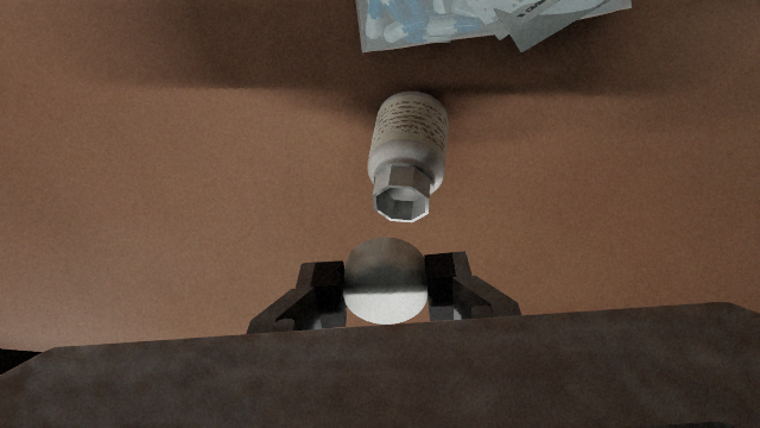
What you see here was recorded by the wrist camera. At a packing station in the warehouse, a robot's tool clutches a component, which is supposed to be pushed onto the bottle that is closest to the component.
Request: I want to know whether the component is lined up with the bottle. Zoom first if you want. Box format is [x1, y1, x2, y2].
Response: [300, 140, 490, 330]
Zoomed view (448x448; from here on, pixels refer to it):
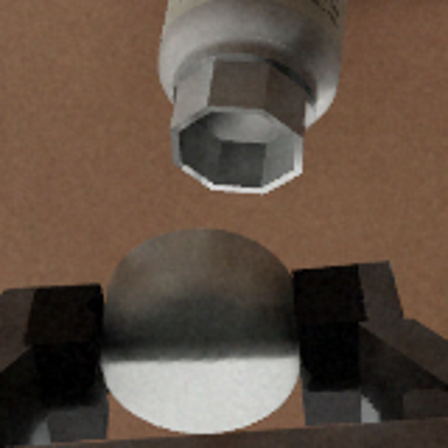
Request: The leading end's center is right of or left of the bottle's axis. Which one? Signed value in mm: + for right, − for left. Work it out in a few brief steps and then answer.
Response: Leading end at (201, 301), bottle at (236, 151)
Gap along the axis ≈ 33.1 mm
Pushed straight on, it lands at (226, 139)
Its miss has a component of 11.7 px left
Scale that way ≈ 5.85 px/mm
Offset = 11.7 / 5.85 = 2.0 mm
=> -2.0
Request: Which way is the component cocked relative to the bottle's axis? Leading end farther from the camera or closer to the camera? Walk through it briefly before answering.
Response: If it were straight, the component would be seen about 57° from end-on
It's seen about 42° from end-on
Its rear end leans 57 - 42 = 15° closer to the camera, so its leading end points farther from the camera
=> farther
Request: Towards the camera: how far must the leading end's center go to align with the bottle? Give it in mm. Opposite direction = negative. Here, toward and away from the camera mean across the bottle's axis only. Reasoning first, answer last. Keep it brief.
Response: Leading end at (201, 301), bottle at (236, 151)
Gap along the axis ≈ 33.1 mm
Pushed straight on, it lands at (226, 139)
Its miss has a component of 10.6 px closer to the camera
Scale that way ≈ 3.73 px/mm
Offset = 10.6 / 3.73 = 2.8 mm
=> -2.8
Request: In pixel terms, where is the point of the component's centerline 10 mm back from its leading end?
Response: (200, 346)
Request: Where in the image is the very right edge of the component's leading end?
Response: (296, 311)
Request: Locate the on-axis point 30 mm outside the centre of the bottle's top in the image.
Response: (215, 296)
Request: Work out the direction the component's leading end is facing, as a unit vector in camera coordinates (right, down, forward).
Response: [0.03, -0.59, 0.81]
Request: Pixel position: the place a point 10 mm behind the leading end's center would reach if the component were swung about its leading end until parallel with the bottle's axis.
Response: (193, 357)
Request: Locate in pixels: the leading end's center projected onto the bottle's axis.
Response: (213, 313)
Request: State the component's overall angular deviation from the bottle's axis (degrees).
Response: 17°
